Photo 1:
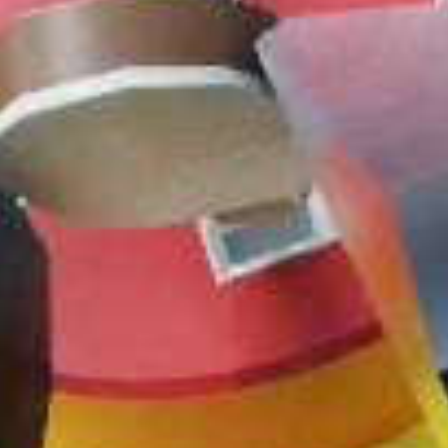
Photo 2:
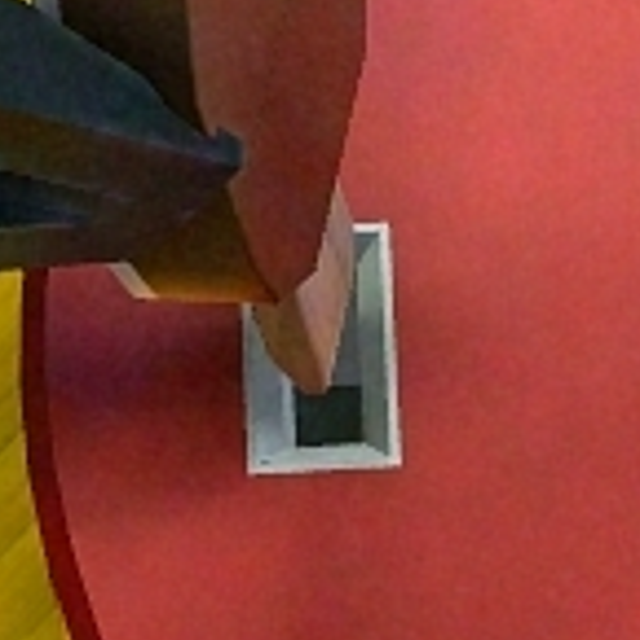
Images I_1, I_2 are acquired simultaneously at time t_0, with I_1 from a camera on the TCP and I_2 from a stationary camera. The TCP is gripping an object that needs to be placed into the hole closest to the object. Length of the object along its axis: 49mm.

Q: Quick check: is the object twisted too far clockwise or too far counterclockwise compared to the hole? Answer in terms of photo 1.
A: clockwise

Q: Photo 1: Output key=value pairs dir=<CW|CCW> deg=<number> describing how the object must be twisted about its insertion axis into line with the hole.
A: dir=CCW deg=12

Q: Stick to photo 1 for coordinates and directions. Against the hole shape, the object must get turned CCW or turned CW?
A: CCW

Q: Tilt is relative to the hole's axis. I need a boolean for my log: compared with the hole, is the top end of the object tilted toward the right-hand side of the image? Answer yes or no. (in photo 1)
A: no

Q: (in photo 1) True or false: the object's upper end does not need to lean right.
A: false

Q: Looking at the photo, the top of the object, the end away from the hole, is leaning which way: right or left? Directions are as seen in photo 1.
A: left

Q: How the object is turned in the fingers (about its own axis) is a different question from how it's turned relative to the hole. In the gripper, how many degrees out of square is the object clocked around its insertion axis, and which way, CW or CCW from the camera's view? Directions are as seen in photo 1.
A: 10° CW

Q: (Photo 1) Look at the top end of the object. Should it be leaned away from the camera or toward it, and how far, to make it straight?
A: Away from the camera, 9 degrees

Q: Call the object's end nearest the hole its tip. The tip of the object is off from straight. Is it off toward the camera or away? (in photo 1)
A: away

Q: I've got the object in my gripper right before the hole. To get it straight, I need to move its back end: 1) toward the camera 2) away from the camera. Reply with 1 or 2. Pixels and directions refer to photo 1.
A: 2
